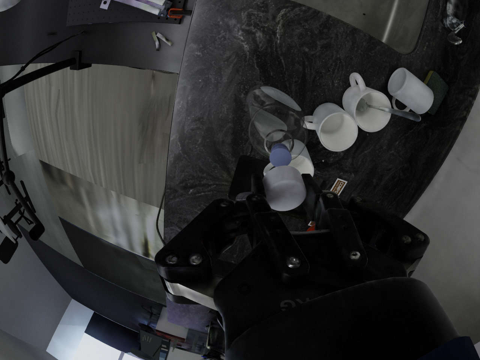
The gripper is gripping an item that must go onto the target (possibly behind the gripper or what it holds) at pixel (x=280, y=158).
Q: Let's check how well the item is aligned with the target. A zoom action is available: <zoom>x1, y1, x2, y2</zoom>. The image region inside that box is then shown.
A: <zoom>220, 110, 320, 210</zoom>
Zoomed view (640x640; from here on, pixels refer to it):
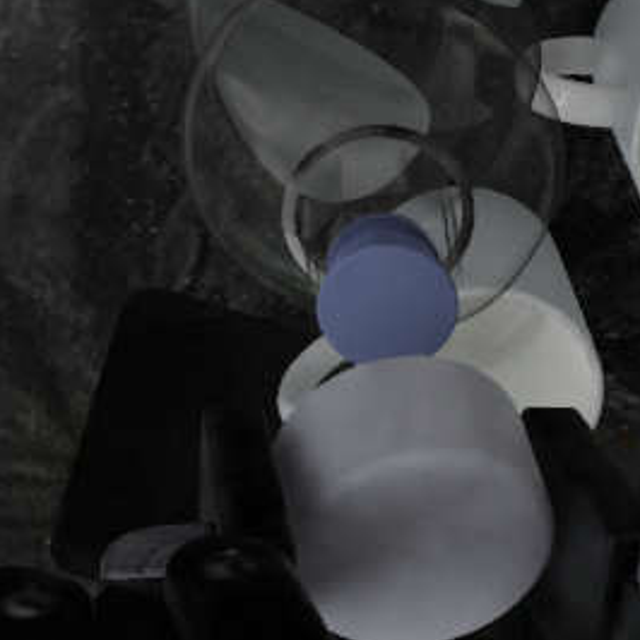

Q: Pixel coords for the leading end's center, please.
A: (397, 459)

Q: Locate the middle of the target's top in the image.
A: (387, 310)

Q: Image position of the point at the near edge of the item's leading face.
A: (394, 355)

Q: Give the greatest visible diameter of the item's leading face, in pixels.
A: 259

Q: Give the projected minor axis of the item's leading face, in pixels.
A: 193

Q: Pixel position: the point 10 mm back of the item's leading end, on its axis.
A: (412, 514)

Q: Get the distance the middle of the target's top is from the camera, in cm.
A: 19.9 cm

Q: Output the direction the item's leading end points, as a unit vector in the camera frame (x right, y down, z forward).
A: [-0.02, -0.64, 0.77]

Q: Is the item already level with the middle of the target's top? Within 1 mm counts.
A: No

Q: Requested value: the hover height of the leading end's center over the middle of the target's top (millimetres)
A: 35.5

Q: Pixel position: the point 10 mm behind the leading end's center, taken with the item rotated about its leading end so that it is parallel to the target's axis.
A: (400, 507)

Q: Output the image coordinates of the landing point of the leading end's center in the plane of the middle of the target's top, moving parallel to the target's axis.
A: (389, 321)

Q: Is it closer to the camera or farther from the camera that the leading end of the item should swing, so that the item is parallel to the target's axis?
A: Farther

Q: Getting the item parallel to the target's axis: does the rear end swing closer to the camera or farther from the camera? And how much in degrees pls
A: 7° closer

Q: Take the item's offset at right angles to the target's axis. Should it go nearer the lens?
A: Yes
